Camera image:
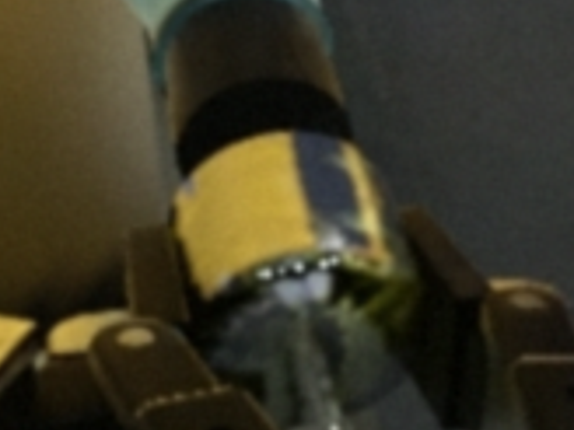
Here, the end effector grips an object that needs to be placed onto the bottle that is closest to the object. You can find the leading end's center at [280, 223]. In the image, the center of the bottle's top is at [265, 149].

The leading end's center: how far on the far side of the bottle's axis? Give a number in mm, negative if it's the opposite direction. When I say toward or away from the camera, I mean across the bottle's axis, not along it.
-2
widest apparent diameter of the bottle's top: 179 px
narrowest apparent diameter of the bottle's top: 133 px
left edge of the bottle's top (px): [177, 169]
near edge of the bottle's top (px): [249, 79]
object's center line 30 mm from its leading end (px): [307, 356]
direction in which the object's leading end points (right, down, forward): [0.02, -0.61, 0.79]
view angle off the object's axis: 42°
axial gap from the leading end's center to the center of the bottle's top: 21 mm
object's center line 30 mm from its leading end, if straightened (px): [309, 364]
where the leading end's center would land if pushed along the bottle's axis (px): [262, 142]
